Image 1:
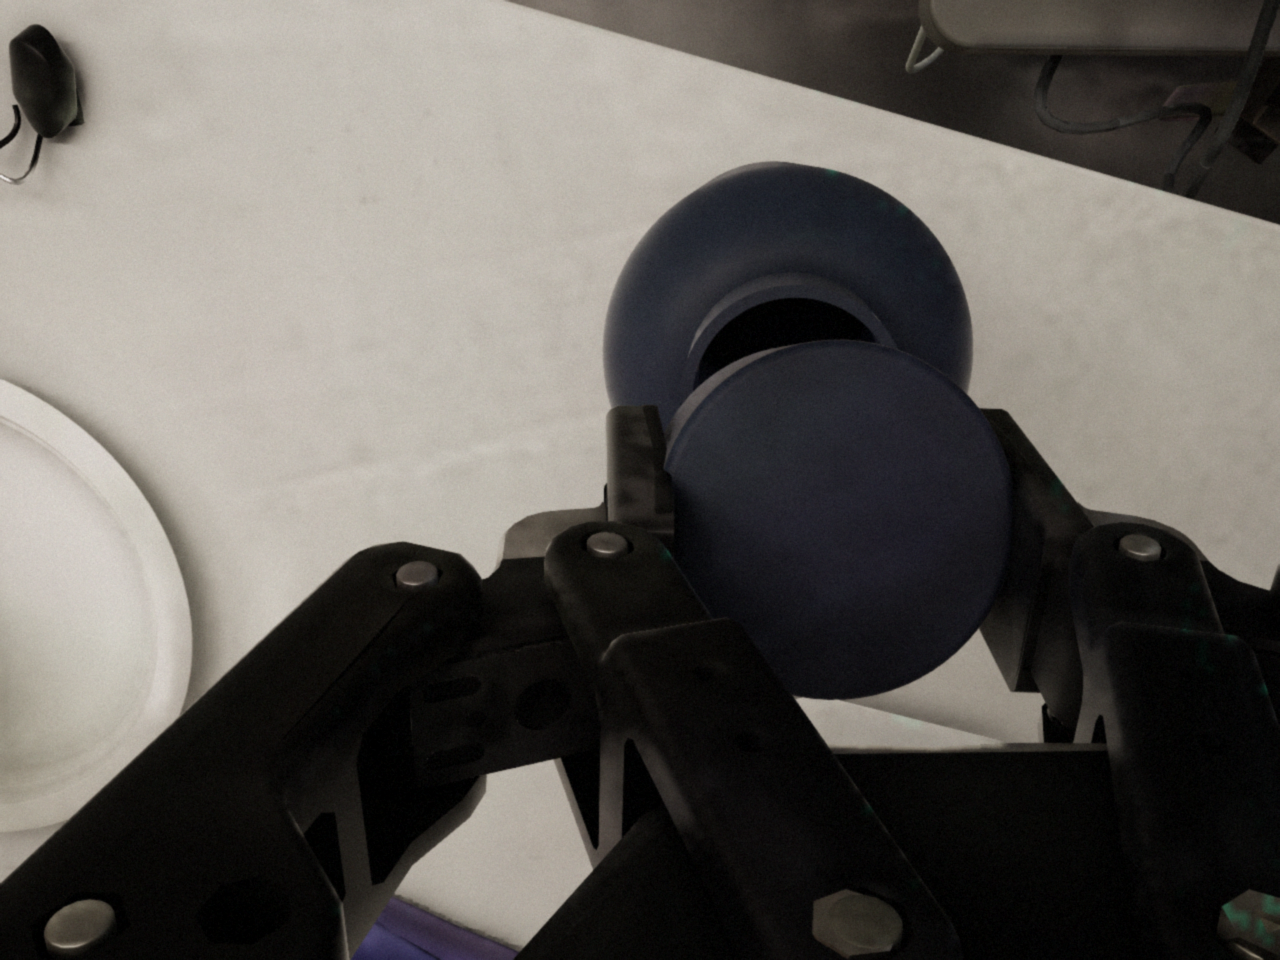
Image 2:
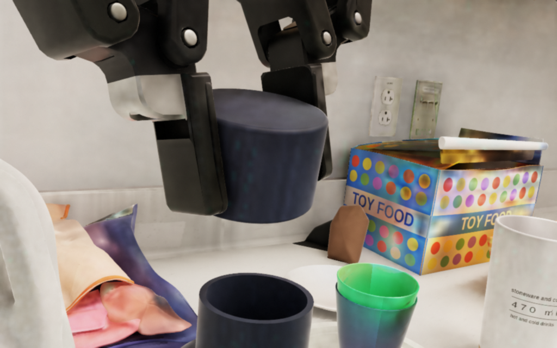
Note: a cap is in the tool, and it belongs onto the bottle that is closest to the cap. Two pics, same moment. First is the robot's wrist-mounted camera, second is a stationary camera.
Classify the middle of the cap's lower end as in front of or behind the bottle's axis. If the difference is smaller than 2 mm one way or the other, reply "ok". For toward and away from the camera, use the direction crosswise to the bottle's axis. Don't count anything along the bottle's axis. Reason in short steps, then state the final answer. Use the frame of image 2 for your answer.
Leading end at (246, 192), bottle at (256, 295)
Gap along the axis ≈ 31.9 mm
Pushed straight on, it lands at (238, 286)
Its miss has a component of 7.1 px away from the viewer
Scale that way ≈ 1.32 px/mm
Offset = 7.1 / 1.32 = 5.4 mm
Answer: Behind
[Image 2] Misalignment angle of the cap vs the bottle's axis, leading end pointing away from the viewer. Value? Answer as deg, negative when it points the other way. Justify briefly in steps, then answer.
If it were straight, the cap would be seen about 76° from end-on
It's seen about 65° from end-on
Its tail end leans 76 - 65 = 11° toward the viewer, so its leading end points away from the viewer
Answer: 11
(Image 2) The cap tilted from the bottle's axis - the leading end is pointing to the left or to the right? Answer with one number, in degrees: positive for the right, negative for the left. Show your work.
Leading end at (246, 192)
20 mm back along its center line: (254, 132)
If it were straight, that would be at (252, 129)
The difference has a component of 3.3 px to the right
At about 3.29 px/mm, that's 3.3 / 3.29 = 1.0 mm
Its tail end leans asin(1.0 / 20) = 3° that way, so its leading end points to the left
Answer: -3
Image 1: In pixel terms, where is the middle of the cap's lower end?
(801, 499)
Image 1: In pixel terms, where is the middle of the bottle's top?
(793, 399)
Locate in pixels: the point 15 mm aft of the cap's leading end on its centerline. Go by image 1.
(819, 511)
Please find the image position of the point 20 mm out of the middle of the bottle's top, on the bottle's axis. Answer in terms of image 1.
(798, 424)
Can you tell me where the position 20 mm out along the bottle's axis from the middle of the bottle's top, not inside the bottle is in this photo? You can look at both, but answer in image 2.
(262, 235)
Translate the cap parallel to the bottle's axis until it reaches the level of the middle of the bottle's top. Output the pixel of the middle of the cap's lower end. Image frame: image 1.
(793, 448)
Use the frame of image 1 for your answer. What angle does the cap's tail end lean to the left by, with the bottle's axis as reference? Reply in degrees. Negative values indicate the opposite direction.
-6
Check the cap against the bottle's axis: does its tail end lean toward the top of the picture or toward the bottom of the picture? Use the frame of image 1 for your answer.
Up
